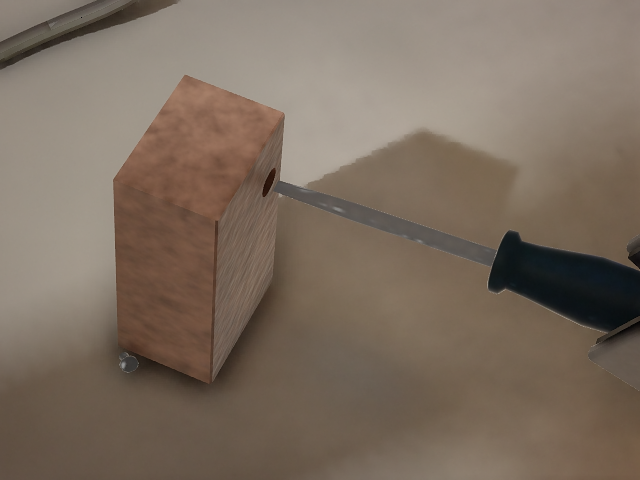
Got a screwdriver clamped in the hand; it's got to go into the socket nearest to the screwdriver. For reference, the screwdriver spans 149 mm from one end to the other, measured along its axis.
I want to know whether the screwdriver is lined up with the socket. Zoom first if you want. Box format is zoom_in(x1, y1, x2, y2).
zoom_in(250, 100, 400, 250)
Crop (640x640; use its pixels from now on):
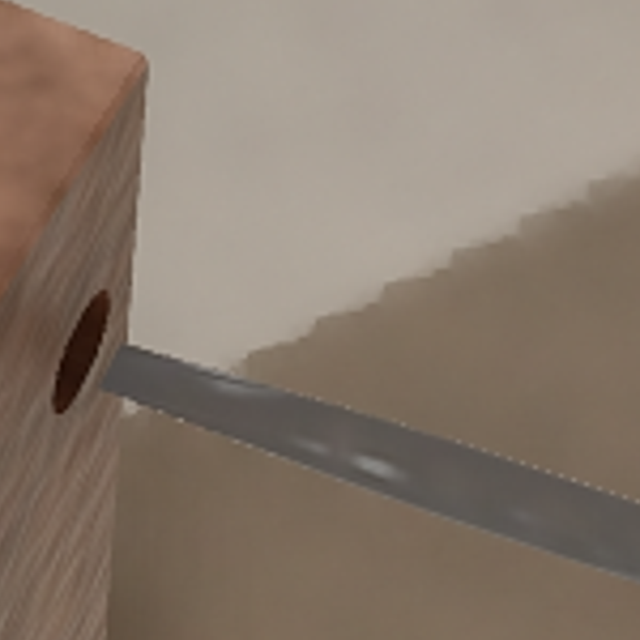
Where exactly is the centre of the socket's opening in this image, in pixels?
(81, 352)
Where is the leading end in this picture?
(110, 365)
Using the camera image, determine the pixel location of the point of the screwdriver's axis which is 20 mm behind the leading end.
(393, 461)
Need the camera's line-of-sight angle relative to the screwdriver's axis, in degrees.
78
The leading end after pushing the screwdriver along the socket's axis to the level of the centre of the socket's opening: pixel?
(80, 353)
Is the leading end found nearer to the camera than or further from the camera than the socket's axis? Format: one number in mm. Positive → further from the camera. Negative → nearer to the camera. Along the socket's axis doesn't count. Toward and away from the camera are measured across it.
0
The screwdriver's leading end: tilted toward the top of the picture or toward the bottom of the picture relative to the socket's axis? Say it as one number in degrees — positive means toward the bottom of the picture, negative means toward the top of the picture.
3
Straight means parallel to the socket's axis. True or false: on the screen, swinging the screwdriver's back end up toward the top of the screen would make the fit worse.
True
